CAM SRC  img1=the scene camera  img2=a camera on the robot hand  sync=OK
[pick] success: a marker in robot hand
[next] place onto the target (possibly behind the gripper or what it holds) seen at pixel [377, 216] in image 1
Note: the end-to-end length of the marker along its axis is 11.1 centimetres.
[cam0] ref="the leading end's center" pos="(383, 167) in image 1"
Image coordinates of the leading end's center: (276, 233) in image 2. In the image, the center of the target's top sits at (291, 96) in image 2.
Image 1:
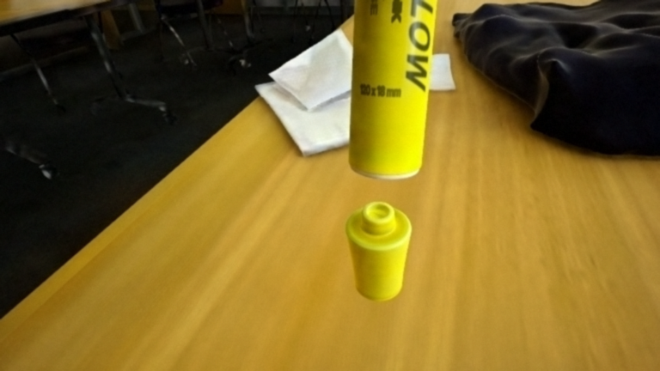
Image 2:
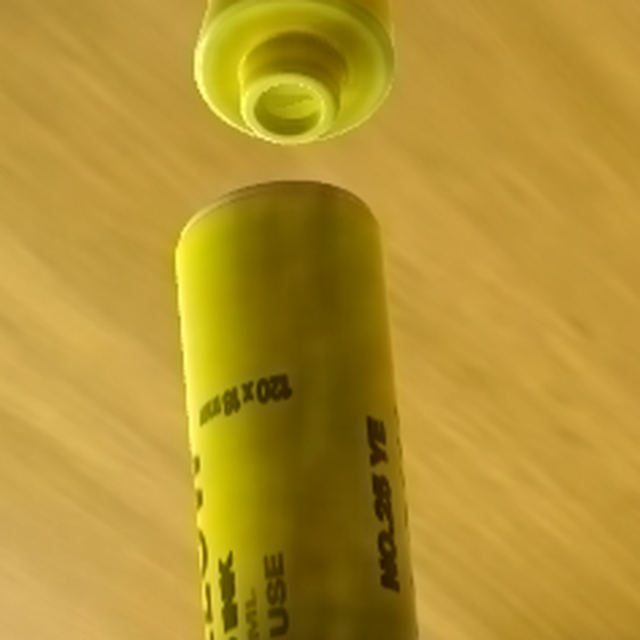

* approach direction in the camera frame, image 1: [0.08, 0.81, 0.58]
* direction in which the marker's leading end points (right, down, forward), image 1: [-0.01, 0.92, 0.38]
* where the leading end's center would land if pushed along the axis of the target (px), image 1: (383, 213)
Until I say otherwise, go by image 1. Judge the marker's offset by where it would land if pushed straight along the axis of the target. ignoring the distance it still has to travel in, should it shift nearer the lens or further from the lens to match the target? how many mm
nearer the lens, 1.1 mm
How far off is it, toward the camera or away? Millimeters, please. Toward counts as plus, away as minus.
-1.1 mm
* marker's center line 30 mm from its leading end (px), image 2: (302, 537)
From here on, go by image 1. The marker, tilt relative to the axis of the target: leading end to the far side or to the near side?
near side
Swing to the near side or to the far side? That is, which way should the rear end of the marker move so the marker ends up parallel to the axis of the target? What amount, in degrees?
near side, 13.9 degrees
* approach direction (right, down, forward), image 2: [0.16, -0.85, 0.50]
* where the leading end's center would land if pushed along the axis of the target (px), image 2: (289, 112)
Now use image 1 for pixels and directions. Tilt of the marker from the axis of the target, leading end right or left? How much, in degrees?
left, 3.4 degrees
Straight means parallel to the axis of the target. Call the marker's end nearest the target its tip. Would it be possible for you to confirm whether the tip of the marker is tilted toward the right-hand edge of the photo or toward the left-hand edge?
It is tilted toward the left-hand edge.
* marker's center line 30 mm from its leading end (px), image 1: (392, 41)
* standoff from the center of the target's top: 15.3 mm
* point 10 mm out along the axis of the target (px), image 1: (377, 187)
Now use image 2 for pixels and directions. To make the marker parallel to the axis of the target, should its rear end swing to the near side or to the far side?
near side
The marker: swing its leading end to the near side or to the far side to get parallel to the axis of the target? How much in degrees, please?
far side, 11.1 degrees
